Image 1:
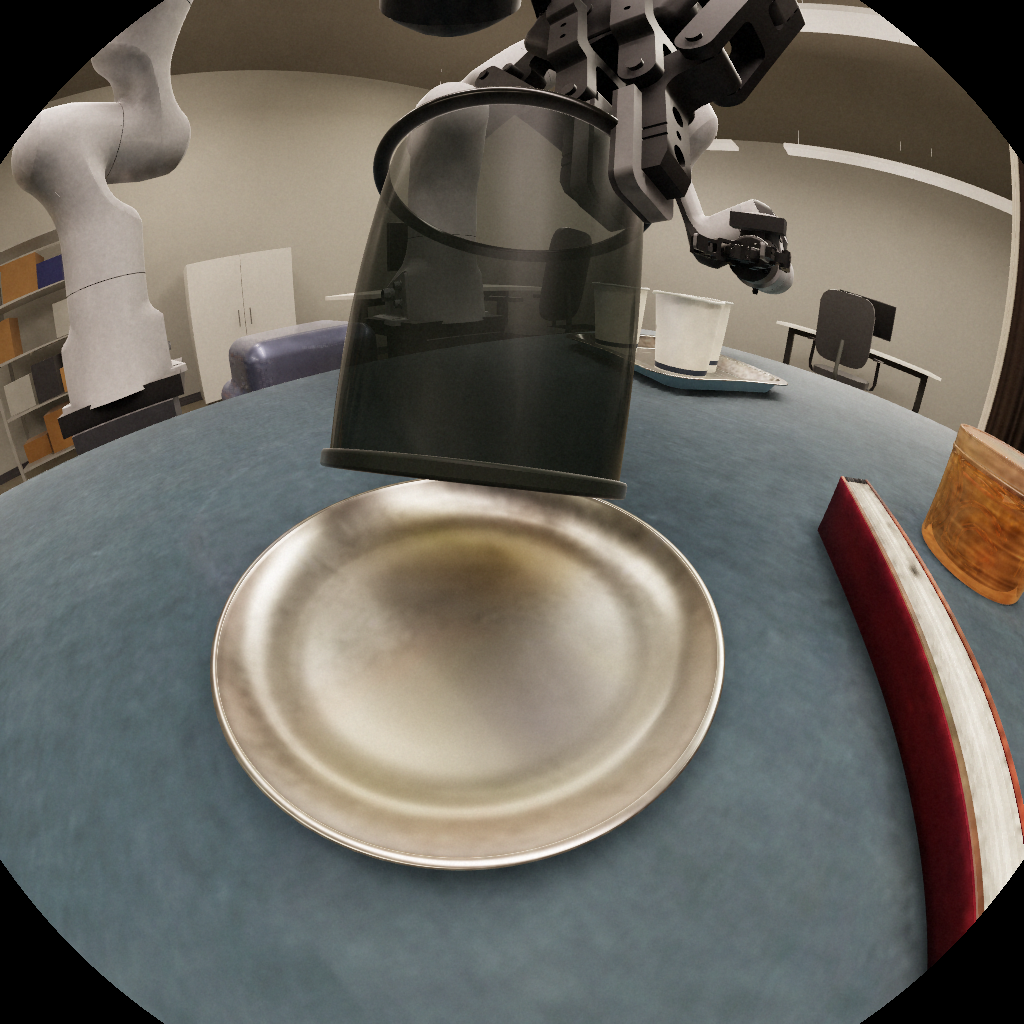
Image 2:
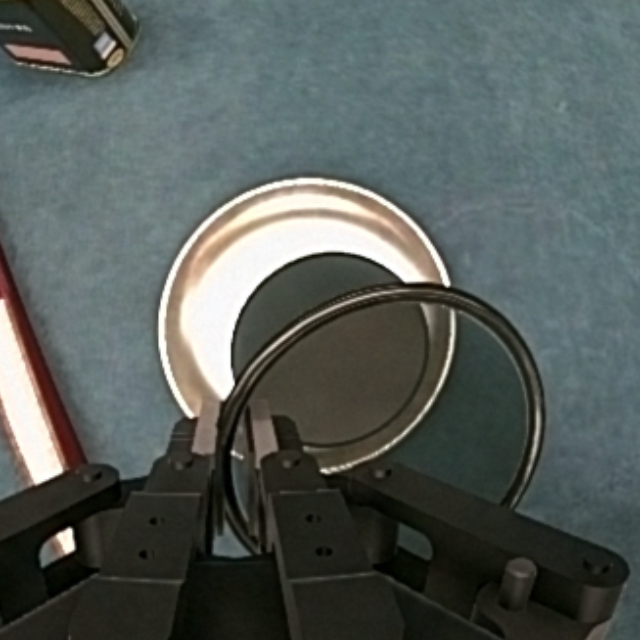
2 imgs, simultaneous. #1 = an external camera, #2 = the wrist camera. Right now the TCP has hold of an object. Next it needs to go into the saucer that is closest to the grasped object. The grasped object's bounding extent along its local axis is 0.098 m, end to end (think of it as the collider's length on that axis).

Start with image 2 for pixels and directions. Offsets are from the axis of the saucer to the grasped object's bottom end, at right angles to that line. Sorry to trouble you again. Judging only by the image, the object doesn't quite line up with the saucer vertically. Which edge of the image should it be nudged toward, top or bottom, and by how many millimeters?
Top, 17.3 mm
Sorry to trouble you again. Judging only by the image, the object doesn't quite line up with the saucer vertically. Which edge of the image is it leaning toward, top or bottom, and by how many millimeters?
Bottom, 17.3 mm
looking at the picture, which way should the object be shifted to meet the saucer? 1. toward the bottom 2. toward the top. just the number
2
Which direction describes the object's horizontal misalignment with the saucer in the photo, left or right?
Right
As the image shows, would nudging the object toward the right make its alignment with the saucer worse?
Yes
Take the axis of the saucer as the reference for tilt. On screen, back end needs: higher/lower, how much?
Higher, 23.1°
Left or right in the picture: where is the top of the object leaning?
Right
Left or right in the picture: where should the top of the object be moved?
Left
